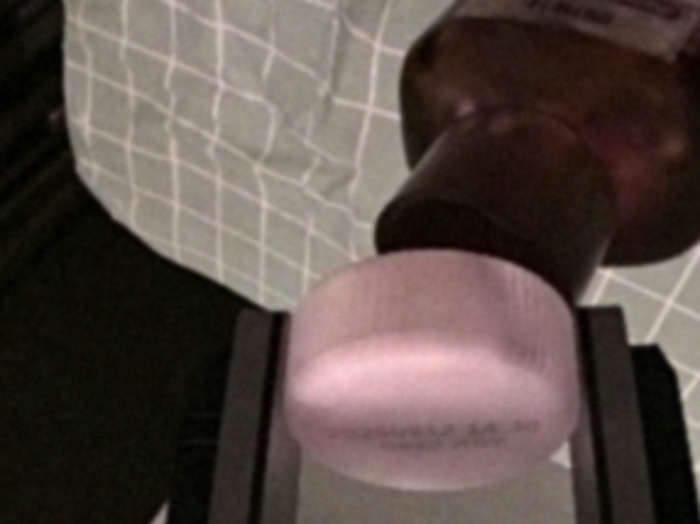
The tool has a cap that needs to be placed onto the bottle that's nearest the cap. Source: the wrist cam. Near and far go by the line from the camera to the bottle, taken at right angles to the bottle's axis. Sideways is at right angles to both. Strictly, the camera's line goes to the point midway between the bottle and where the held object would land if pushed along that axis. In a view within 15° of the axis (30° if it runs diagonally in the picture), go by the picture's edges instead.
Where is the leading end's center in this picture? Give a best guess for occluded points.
(431, 337)

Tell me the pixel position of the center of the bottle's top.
(470, 277)

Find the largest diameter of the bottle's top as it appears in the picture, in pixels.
219 px

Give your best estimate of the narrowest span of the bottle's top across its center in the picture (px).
131 px

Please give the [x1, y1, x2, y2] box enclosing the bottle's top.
[373, 189, 573, 353]

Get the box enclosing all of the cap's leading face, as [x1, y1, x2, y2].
[291, 247, 572, 407]

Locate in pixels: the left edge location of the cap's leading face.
(293, 308)

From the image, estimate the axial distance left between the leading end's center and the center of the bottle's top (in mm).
13 mm

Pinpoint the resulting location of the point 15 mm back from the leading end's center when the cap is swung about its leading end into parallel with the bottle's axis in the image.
(382, 414)

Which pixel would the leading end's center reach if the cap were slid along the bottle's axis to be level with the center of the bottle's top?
(471, 276)

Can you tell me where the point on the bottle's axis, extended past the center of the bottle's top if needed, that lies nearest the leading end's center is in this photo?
(431, 338)

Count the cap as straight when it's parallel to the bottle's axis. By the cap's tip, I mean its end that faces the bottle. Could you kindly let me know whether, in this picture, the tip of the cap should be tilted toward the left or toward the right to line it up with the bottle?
The tip should be tilted toward the right.

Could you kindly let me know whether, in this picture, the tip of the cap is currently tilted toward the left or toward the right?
The tip is tilted toward the left.
